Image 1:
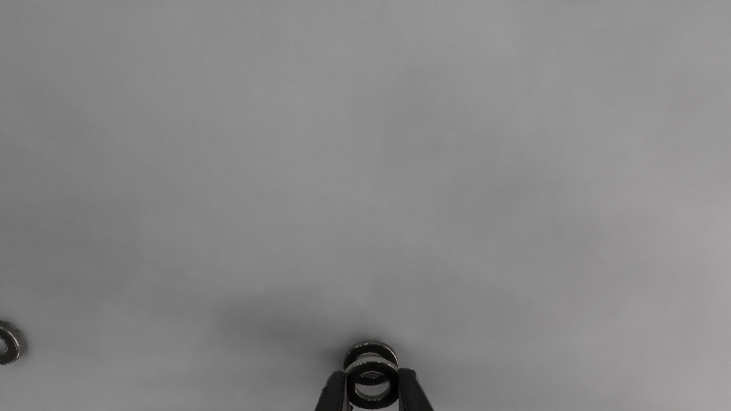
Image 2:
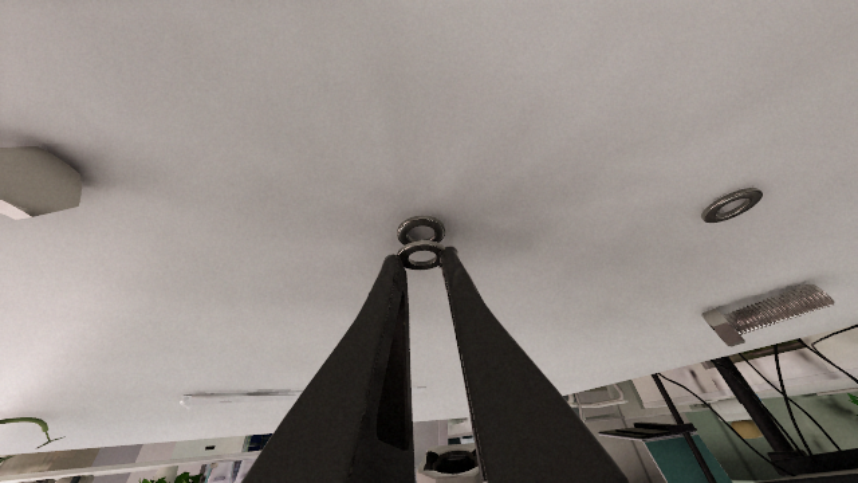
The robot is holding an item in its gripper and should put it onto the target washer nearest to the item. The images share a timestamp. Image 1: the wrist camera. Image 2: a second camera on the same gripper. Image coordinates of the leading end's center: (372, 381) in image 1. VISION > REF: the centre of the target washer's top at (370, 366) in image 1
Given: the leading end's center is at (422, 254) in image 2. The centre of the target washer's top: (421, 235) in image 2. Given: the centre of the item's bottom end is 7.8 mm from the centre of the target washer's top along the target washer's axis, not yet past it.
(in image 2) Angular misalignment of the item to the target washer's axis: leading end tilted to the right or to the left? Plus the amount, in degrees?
0°
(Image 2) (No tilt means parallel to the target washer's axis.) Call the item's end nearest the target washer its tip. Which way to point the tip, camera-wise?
Away from the camera.
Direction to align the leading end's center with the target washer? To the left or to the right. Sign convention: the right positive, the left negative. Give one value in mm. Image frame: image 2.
0
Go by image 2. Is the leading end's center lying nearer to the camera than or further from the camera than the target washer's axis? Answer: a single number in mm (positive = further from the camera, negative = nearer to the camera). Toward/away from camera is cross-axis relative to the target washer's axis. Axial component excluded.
2
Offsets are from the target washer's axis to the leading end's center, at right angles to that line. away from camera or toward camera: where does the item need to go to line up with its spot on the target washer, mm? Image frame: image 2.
toward camera, 2 mm
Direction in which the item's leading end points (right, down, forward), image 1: [0.00, -0.26, 0.97]
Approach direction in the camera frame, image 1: [0.01, -0.31, 0.95]
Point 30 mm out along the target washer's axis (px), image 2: (428, 305)
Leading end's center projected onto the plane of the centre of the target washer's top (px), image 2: (420, 238)
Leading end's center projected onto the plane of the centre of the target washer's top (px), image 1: (372, 361)
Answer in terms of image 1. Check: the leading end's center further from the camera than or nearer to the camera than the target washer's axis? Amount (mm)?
2 mm nearer
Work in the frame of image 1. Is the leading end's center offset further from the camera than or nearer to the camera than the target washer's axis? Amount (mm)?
2 mm nearer
